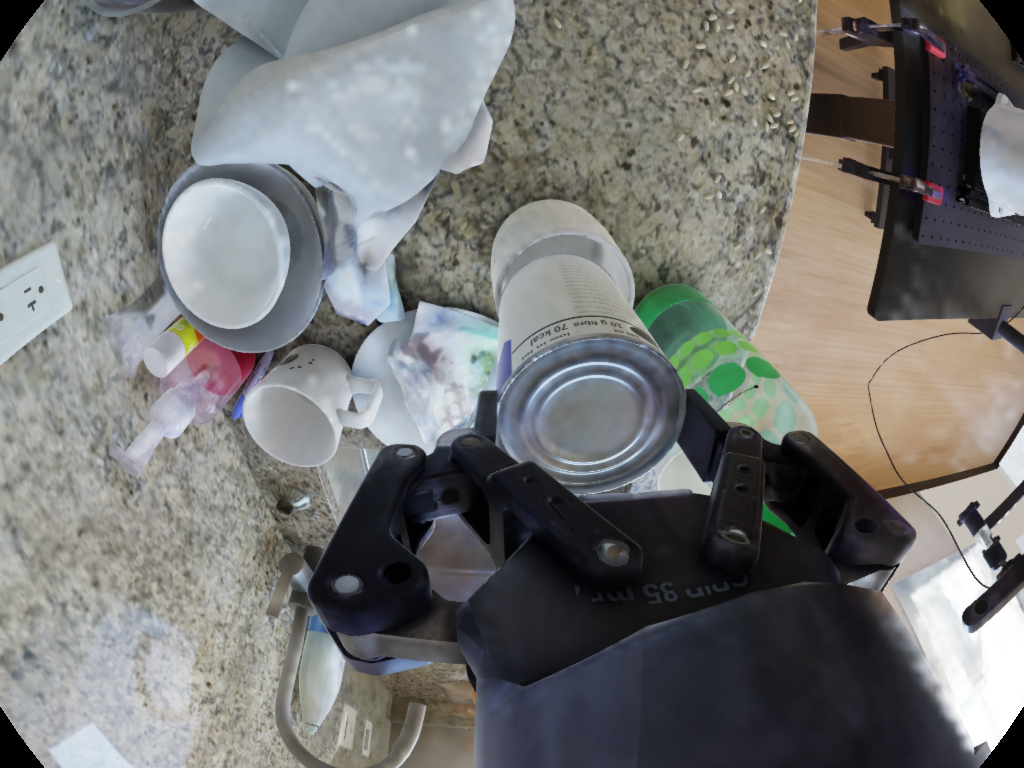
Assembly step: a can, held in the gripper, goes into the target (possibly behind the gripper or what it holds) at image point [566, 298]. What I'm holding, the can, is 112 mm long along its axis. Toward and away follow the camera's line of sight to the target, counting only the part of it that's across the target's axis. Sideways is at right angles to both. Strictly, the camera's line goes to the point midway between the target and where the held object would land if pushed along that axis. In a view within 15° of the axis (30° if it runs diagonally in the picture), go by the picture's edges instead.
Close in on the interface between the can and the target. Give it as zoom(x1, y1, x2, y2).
zoom(420, 170, 730, 480)
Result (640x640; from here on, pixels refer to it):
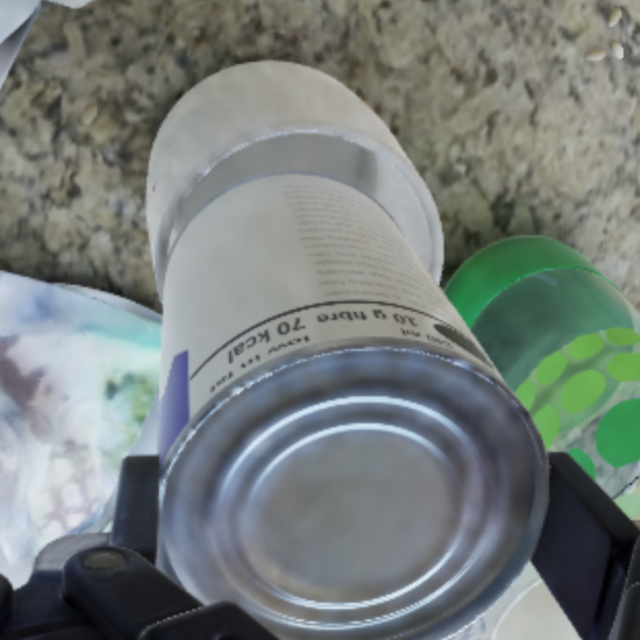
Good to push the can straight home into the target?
Not yet. Shift the can 6.4 mm right and 3.5 mm towards the camera. Then slide it straight in.
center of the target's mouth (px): (302, 265)
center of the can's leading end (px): (289, 293)
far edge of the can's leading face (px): (325, 397)
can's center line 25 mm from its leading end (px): (300, 328)
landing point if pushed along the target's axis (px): (286, 281)
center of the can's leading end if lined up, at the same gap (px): (306, 275)
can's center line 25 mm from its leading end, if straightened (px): (301, 331)
